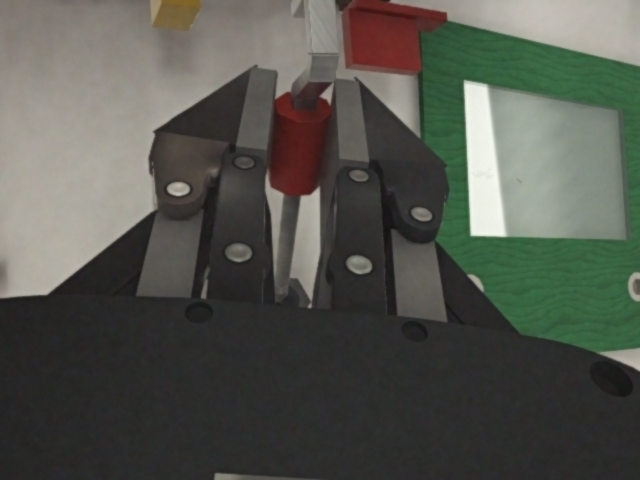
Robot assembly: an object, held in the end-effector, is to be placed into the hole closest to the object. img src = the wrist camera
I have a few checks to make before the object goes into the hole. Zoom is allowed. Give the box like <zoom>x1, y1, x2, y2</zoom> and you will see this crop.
<zoom>210, 220, 330, 340</zoom>
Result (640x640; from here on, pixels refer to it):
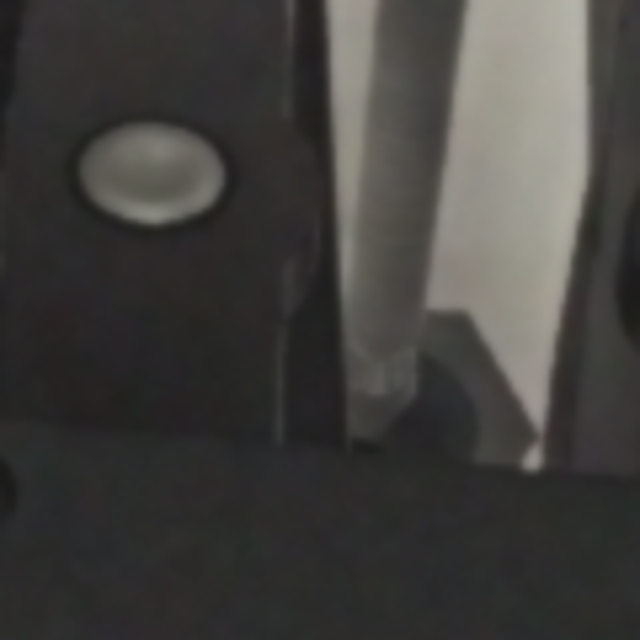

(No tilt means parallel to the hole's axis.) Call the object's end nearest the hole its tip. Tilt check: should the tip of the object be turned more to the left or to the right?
left

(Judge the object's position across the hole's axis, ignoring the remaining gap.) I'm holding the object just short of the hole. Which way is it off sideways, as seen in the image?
Left.

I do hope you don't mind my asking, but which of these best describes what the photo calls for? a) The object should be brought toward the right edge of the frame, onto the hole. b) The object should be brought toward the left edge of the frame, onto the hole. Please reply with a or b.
a

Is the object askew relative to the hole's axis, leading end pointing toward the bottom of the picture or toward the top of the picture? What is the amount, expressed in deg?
down, 24°

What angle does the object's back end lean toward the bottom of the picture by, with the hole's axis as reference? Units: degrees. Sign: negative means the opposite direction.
-24

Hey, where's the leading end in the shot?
[369, 422]

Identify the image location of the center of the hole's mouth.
[398, 428]

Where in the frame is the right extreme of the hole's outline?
[479, 433]

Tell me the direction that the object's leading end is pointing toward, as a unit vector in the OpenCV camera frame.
[-0.13, 0.72, 0.68]

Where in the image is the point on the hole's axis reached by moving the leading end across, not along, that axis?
[404, 419]

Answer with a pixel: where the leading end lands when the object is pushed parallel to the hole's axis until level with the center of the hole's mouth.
[364, 431]
